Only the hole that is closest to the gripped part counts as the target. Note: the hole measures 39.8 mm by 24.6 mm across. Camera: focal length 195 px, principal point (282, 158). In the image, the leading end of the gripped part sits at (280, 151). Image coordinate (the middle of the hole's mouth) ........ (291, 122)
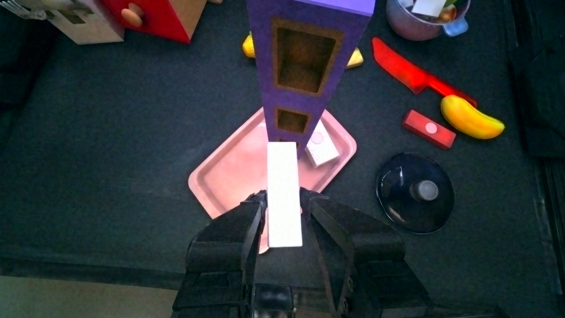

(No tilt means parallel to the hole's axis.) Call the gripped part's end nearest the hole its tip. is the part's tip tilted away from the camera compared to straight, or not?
yes
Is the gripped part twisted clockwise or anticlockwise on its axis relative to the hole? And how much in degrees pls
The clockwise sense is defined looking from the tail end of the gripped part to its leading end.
1° clockwise
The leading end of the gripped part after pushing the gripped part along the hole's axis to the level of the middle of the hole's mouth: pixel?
(288, 120)
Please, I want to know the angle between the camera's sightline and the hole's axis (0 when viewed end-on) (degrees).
67
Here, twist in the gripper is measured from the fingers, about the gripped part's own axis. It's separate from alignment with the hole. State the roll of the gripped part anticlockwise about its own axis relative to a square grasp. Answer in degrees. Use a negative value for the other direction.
1
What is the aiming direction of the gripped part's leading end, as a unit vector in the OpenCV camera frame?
[-0.03, -0.94, 0.35]
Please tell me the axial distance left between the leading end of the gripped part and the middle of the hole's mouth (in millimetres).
27.4
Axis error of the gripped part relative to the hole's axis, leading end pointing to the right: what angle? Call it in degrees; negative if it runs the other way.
-15
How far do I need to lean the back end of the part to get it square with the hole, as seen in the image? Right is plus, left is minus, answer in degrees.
-15°
